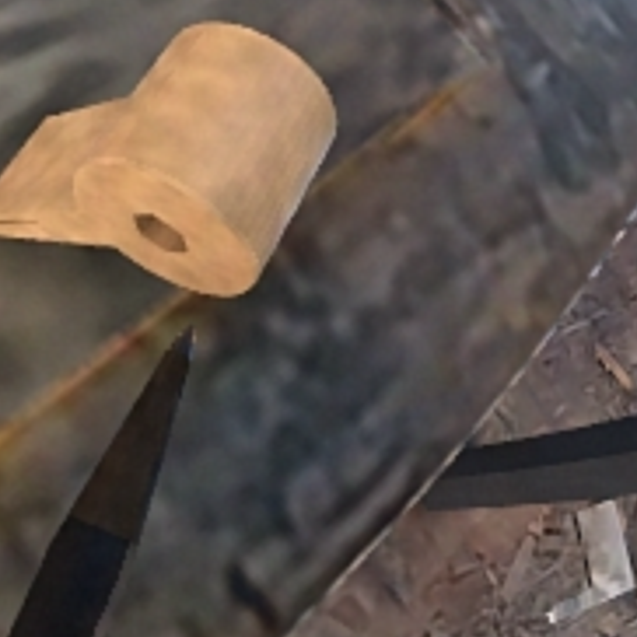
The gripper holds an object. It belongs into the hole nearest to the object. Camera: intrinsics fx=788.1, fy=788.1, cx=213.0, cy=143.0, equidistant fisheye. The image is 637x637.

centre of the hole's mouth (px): (160, 234)
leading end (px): (191, 326)
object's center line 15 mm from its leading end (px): (126, 477)
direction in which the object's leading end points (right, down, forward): [0.36, -0.80, 0.48]
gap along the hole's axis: 6.5 mm
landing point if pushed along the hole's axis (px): (223, 270)
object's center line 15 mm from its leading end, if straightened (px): (107, 466)
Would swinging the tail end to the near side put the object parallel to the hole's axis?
yes
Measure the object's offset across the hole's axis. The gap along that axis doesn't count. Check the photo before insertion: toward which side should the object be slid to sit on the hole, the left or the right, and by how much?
The left, 6.9 mm
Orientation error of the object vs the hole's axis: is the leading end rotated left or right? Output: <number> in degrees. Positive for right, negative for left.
-7
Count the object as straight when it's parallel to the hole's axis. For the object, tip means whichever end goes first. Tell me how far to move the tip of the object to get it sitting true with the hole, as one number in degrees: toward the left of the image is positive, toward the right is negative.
-7°
